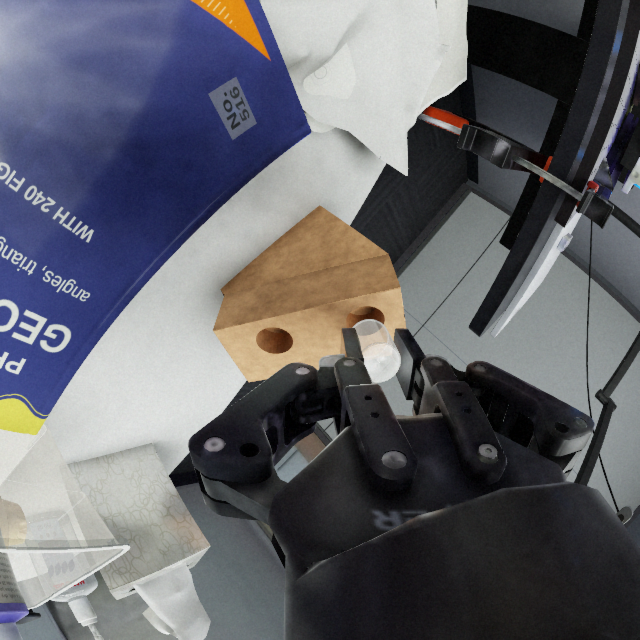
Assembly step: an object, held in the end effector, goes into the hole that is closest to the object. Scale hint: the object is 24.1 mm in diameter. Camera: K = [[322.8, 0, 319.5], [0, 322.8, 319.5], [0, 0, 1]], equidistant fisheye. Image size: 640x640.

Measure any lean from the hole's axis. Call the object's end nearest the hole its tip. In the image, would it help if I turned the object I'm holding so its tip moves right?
Yes
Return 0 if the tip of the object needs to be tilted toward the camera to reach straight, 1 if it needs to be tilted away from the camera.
0
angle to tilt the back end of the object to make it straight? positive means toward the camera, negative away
-24.2°
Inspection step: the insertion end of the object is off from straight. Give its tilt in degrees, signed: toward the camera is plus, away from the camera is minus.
-24.2°
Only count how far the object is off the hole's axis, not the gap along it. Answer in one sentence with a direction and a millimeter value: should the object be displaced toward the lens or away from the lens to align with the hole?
It should be displaced 2 mm away from the lens.
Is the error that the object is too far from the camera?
No
